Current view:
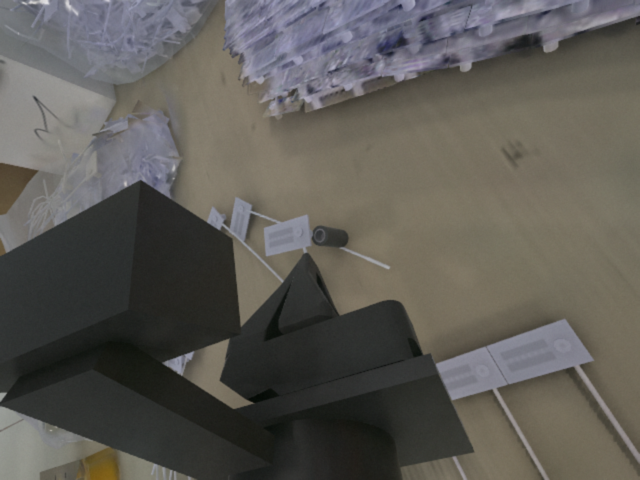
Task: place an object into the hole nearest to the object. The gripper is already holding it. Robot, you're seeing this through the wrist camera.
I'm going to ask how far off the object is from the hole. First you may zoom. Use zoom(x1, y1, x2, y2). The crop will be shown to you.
zoom(270, 180, 370, 280)
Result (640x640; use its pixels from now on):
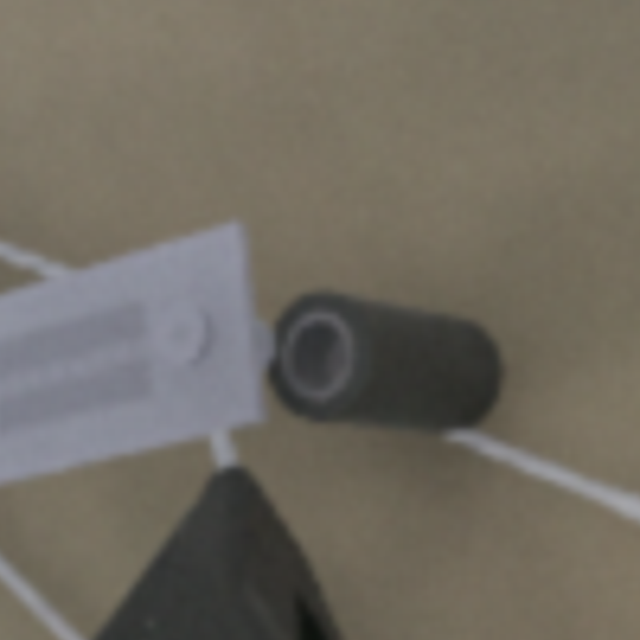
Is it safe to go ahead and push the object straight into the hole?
Yes. It's lined up and straight, so guide it straight in.
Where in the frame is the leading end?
(251,348)
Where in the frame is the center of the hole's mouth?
(318,355)
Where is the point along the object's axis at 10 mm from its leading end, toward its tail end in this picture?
(191,336)
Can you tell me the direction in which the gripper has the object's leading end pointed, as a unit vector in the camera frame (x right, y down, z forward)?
[0.57, 0.10, 0.82]
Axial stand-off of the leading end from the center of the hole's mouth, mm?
11.5 mm
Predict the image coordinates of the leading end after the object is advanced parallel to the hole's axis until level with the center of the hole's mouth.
(314,357)
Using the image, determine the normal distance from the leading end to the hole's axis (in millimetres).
0.5
